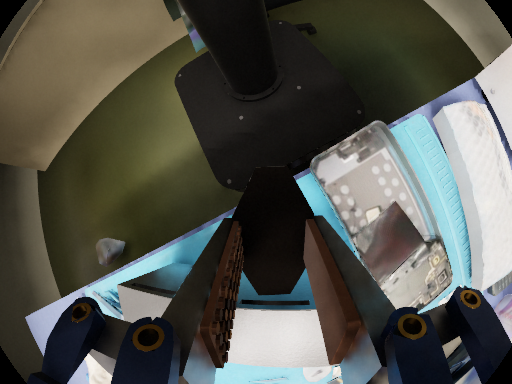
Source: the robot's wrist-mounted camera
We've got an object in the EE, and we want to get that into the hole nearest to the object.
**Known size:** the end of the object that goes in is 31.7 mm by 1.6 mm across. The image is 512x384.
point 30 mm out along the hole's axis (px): (272, 246)
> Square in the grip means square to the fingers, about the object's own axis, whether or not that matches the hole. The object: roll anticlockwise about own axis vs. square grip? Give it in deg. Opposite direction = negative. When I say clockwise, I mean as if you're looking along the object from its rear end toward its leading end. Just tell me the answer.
+1.0
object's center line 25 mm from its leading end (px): (274, 254)
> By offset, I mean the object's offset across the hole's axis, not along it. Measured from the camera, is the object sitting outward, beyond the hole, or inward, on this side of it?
Outward
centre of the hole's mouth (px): (274, 303)
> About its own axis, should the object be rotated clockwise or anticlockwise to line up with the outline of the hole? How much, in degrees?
8.6° clockwise
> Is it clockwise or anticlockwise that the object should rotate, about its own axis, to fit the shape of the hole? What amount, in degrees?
8.6° clockwise
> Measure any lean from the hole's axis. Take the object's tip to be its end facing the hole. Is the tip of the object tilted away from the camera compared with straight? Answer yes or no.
yes
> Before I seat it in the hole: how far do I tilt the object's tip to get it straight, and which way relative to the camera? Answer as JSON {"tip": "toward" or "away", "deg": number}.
{"tip": "toward", "deg": 21.1}
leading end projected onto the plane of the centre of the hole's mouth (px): (274, 301)
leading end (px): (274, 293)
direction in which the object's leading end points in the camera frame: [0.05, 0.96, 0.28]
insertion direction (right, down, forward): [0.04, 1.00, -0.09]
